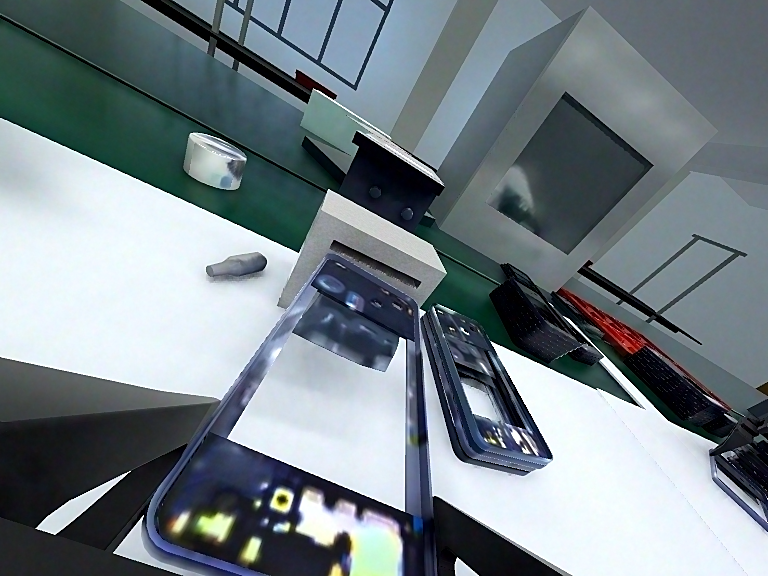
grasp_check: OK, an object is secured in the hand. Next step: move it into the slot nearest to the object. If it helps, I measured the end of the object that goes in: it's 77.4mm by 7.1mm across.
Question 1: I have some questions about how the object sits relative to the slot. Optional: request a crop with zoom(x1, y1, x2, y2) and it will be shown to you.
zoom(150, 126, 600, 576)
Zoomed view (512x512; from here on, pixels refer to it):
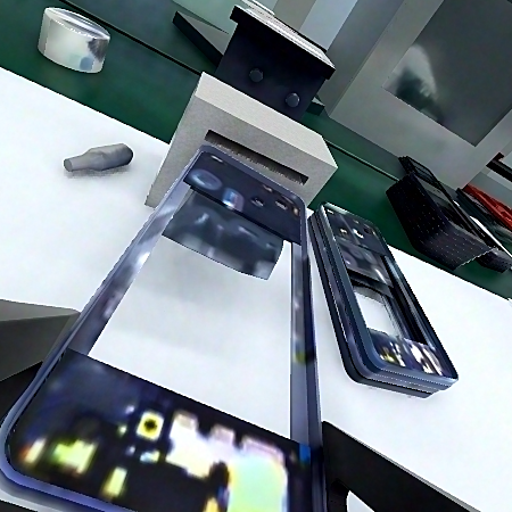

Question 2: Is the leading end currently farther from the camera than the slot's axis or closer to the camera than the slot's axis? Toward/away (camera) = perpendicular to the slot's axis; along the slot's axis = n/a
Farther

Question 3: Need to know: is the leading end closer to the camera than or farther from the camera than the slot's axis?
Farther

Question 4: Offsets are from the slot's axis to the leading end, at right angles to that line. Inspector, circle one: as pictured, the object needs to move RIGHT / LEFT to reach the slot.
Right

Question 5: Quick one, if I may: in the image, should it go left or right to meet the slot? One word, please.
right

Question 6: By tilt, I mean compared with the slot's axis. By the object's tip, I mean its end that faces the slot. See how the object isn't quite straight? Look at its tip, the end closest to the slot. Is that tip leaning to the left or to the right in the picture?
Right

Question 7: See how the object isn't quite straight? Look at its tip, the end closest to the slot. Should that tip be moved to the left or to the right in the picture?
Left

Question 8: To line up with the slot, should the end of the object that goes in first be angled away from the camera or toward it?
toward

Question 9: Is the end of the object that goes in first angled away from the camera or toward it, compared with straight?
away

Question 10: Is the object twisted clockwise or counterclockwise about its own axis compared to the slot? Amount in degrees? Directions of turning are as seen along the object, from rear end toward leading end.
Clockwise, 1 degree
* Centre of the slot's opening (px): (259, 159)
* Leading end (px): (254, 174)
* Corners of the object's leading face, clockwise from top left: (210, 143), (300, 196), (294, 203), (205, 152)
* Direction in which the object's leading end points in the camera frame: [0.07, -0.46, 0.88]
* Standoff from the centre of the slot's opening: 12.9 mm
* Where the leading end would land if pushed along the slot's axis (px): (253, 164)
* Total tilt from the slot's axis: 10 degrees
